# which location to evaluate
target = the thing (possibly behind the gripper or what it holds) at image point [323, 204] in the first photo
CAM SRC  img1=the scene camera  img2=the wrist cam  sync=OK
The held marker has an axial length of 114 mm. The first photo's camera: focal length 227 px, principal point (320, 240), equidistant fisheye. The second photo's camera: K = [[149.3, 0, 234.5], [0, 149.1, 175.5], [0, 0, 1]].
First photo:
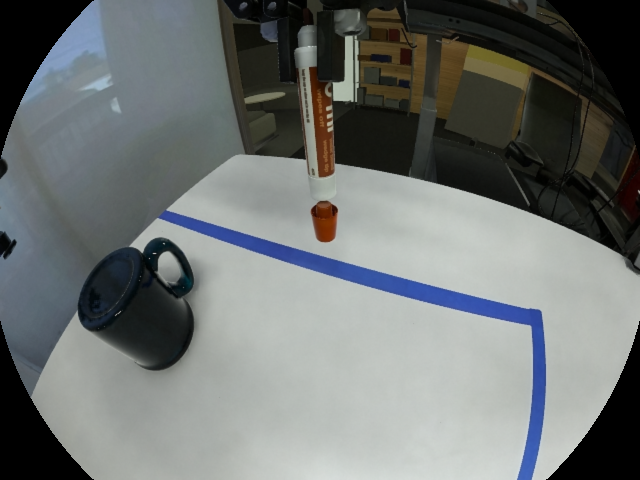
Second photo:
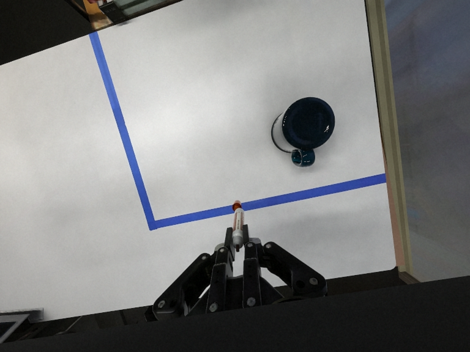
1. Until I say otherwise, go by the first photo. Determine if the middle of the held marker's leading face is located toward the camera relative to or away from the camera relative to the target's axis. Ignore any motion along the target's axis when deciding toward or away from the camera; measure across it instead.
Away

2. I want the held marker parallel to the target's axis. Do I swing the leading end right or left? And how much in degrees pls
1° left
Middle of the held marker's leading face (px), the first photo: (323, 193)
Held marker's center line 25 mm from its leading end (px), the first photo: (320, 159)
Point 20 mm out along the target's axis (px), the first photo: (322, 177)
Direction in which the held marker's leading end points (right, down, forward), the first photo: [0.07, 0.71, 0.70]
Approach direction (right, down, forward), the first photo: [0.05, 0.70, 0.71]
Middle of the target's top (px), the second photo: (236, 208)
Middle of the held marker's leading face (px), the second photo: (239, 212)
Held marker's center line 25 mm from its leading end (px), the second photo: (239, 218)
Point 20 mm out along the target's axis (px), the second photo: (236, 212)
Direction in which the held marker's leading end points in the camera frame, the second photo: [0.05, -0.13, 0.99]
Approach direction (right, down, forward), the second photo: [0.07, -0.13, 0.99]
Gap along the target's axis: 2 mm
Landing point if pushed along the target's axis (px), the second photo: (239, 212)
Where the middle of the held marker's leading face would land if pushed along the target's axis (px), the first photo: (323, 196)
